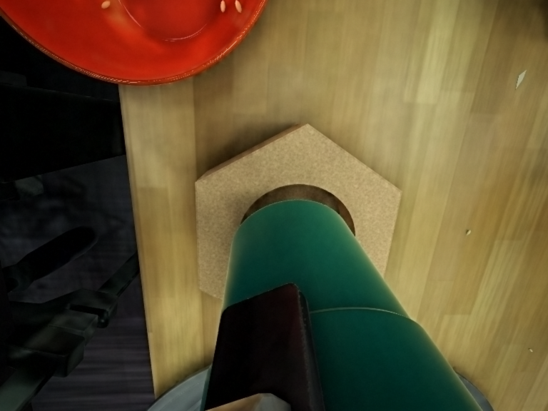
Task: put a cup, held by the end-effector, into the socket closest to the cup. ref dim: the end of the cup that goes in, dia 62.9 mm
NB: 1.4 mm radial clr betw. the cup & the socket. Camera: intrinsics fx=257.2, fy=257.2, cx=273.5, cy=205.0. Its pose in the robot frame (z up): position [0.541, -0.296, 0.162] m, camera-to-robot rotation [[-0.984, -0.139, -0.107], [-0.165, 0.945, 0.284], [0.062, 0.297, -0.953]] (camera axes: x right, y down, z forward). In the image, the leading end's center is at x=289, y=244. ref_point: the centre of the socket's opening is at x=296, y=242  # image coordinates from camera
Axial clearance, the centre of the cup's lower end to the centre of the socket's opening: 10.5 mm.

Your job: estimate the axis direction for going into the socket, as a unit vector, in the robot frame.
[0.00, 0.00, -1.00]
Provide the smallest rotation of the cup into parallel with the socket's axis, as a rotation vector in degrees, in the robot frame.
[18, 6, 0]
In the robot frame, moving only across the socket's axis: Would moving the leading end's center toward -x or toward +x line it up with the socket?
-x
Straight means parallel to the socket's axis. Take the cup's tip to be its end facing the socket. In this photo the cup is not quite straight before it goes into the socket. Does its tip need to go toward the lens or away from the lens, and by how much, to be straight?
Away from the lens, 19°
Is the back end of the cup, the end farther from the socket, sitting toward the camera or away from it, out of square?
Away from it
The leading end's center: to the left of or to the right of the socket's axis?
left
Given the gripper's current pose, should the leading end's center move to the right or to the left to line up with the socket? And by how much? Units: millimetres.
right, 3.8 mm
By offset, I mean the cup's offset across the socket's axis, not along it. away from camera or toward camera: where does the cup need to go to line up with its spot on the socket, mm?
away from camera, 5.2 mm
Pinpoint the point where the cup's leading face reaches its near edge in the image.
x=275, y=200
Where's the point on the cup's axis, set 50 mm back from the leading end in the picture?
x=313, y=345
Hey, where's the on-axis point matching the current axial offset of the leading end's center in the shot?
x=299, y=251
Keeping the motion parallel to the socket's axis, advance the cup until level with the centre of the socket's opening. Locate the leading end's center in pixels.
x=287, y=236
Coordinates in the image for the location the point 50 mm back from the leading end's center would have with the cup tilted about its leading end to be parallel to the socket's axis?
x=308, y=314
